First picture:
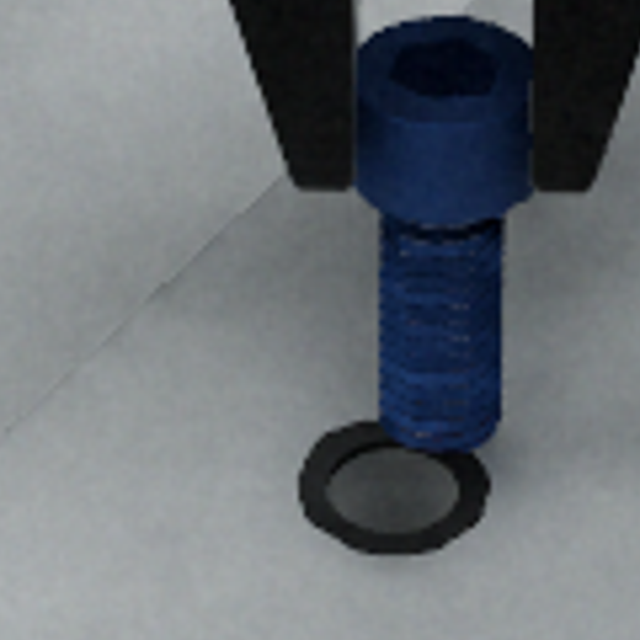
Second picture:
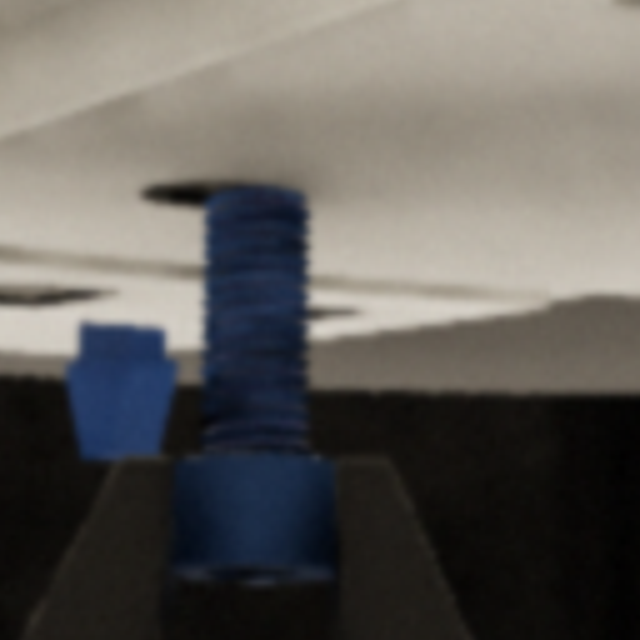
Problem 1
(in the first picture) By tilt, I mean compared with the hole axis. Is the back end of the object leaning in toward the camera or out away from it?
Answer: away
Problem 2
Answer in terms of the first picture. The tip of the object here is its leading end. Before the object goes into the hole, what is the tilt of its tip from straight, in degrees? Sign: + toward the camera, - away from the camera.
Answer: +8°
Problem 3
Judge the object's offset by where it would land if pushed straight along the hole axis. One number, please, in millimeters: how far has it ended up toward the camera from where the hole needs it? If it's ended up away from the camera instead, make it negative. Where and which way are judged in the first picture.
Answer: -5 mm
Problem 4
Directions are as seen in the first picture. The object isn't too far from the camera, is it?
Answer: Yes, it is.
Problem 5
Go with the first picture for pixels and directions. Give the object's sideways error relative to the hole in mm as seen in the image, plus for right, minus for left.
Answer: +3 mm
